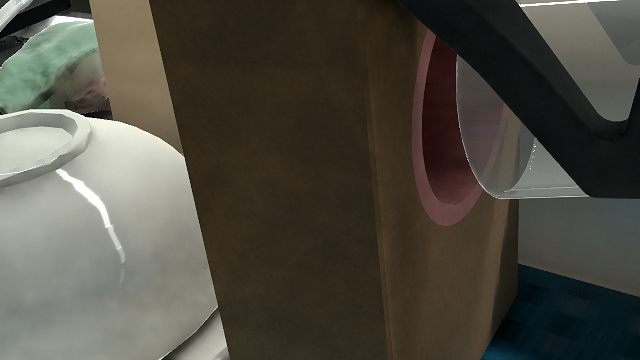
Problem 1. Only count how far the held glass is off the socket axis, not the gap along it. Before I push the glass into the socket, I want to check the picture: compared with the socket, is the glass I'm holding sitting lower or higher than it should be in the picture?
higher

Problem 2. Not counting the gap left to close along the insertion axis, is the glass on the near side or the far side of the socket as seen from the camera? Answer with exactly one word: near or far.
far

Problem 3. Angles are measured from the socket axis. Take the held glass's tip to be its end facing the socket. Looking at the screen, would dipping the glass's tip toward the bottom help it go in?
No

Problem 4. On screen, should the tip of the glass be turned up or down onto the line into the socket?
up

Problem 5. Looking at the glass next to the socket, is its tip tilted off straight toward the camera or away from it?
Its tip is tilted off away from the camera.
